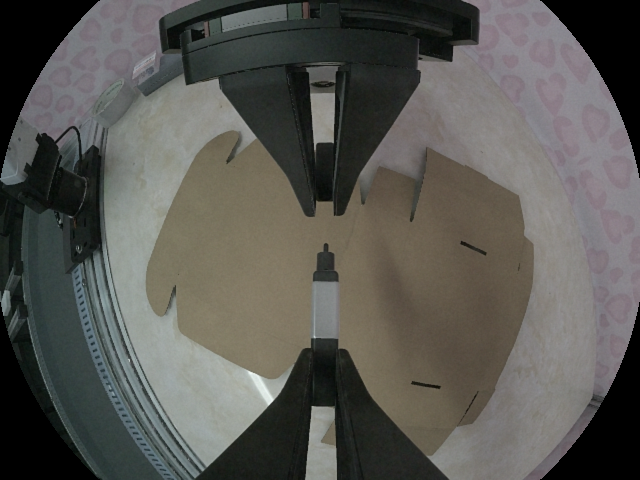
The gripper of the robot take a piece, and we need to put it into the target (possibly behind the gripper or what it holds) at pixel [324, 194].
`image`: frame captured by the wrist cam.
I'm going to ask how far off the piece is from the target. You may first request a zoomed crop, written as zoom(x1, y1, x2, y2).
zoom(260, 180, 410, 330)
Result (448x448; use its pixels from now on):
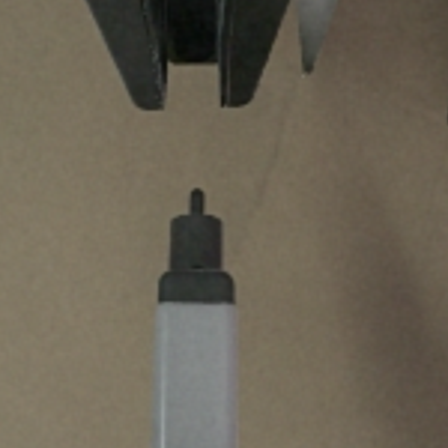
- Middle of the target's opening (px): [194, 43]
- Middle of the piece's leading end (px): [197, 188]
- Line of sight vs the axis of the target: 51 degrees
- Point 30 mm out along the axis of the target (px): [192, 183]
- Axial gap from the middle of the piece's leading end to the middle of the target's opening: 27.6 mm
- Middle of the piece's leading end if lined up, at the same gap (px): [192, 171]
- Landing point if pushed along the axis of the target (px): [198, 65]
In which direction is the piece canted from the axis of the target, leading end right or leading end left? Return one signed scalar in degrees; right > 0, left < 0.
0
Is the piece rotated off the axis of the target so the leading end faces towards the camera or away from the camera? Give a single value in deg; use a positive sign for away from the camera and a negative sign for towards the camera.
-1
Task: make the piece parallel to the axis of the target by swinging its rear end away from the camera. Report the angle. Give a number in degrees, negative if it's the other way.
-1
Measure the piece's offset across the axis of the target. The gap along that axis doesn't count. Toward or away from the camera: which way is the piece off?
Away from the camera
